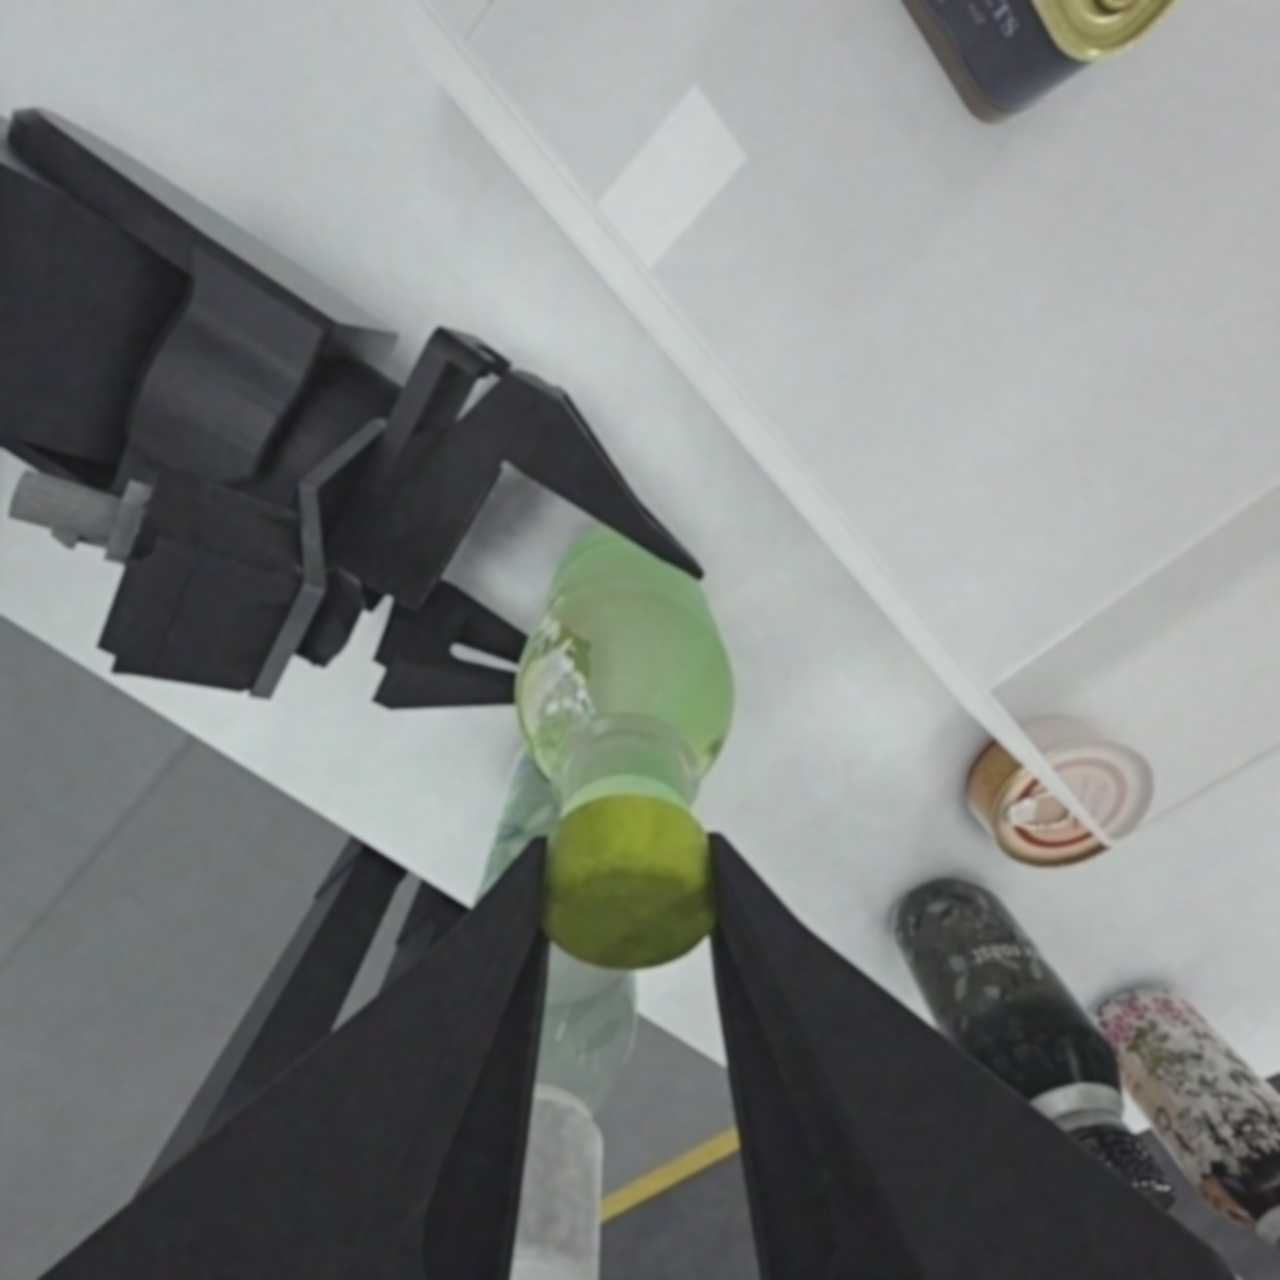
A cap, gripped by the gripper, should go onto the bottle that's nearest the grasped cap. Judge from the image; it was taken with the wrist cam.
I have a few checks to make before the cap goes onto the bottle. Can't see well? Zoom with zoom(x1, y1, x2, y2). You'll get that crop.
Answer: zoom(510, 720, 790, 1000)
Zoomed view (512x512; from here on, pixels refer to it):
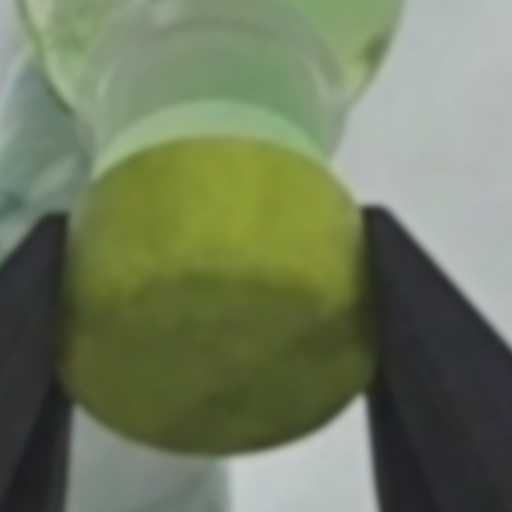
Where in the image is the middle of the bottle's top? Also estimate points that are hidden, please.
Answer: [212, 201]
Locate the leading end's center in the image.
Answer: [216, 244]
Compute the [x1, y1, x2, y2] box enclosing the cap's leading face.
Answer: [67, 135, 364, 340]
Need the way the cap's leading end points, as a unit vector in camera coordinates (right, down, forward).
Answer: [-0.02, -0.49, 0.87]
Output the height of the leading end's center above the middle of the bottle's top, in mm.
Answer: 4.3 mm
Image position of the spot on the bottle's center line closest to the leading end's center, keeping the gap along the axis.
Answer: [213, 231]
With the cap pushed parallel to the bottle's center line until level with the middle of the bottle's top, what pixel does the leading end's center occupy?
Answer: [216, 214]
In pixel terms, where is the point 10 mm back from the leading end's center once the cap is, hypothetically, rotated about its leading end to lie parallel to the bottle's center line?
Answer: [217, 324]
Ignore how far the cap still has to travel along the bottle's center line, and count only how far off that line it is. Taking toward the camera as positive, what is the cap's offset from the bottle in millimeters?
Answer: -1.7 mm
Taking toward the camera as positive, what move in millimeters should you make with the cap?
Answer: 1.7 mm
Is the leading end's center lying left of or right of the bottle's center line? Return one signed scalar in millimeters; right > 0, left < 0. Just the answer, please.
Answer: 0.3
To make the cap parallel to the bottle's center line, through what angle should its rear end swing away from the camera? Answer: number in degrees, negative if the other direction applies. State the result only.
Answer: -6
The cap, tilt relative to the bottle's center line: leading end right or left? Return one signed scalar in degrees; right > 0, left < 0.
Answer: 1
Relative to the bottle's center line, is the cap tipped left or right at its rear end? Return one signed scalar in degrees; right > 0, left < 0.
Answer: -1
